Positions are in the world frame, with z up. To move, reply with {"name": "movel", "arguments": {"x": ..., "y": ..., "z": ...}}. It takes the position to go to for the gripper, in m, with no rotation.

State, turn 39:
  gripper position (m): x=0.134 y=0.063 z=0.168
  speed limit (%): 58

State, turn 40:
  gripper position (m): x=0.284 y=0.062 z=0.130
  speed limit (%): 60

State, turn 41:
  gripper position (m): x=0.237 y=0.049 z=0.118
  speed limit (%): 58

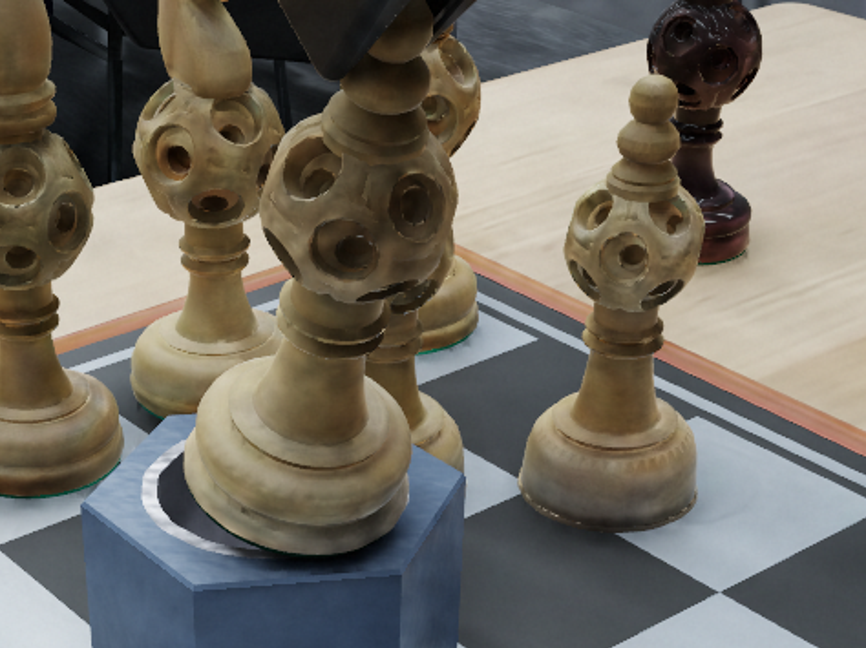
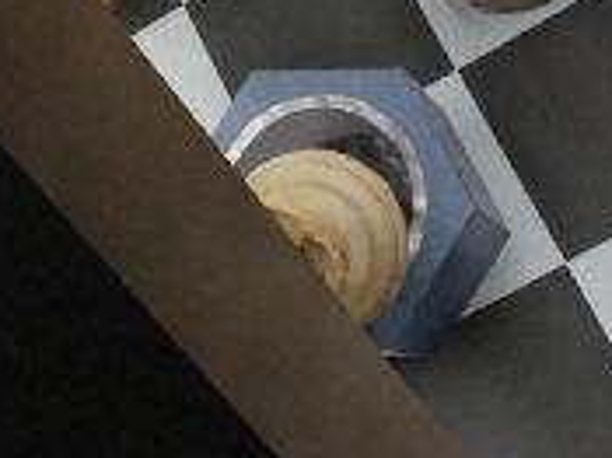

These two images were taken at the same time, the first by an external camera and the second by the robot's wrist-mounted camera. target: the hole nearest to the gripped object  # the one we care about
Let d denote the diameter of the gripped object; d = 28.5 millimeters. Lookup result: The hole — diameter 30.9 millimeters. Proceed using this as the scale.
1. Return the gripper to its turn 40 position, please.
{"name": "movel", "arguments": {"x": 0.284, "y": 0.062, "z": 0.130}}
